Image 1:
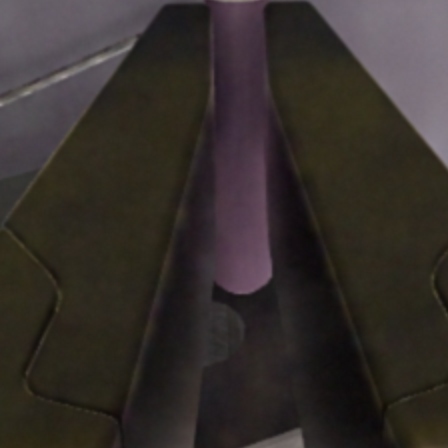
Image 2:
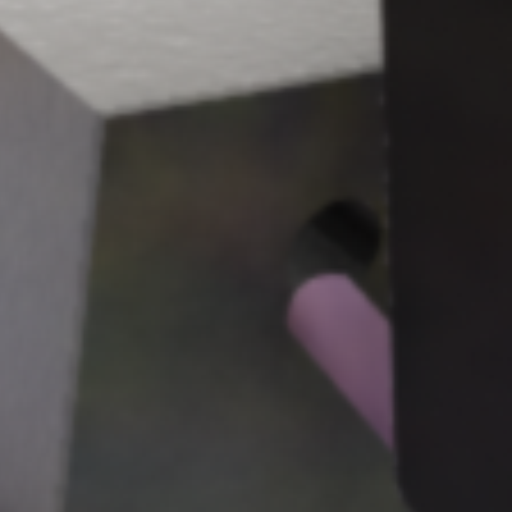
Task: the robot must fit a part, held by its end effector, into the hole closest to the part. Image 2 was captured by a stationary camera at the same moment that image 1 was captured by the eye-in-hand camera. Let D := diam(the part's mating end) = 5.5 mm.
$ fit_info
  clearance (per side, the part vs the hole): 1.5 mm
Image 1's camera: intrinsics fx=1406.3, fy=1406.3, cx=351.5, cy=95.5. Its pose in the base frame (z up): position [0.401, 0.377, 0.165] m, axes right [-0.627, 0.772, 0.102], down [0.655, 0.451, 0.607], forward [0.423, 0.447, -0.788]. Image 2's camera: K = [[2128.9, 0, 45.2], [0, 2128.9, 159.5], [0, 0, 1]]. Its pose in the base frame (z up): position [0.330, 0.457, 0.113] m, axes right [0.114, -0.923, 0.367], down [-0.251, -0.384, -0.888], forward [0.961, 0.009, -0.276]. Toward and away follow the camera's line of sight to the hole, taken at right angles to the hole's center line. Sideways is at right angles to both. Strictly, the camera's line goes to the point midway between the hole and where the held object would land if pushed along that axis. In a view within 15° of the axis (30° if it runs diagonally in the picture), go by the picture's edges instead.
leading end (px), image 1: (242, 280)
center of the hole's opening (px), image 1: (200, 332)
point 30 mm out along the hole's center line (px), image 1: (183, 79)
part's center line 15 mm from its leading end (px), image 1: (239, 147)
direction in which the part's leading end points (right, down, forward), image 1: [-0.02, 0.86, 0.51]
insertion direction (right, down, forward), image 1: [-0.02, 0.79, 0.61]
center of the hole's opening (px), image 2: (334, 250)
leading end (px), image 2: (315, 299)
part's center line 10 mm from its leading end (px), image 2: (391, 385)
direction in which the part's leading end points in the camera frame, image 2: [-0.42, -0.53, 0.74]
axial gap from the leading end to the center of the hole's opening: 4.4 mm
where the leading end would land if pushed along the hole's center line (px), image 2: (280, 270)
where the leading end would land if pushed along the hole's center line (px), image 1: (243, 312)

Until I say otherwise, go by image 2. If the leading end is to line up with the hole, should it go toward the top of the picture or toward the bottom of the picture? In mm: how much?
3.6 mm up

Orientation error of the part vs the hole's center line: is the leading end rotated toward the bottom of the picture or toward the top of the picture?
up

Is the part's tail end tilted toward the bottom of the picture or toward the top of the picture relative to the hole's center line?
down

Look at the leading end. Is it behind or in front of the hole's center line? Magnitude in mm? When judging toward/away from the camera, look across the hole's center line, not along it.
3.1 mm in front

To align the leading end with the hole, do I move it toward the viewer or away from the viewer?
away
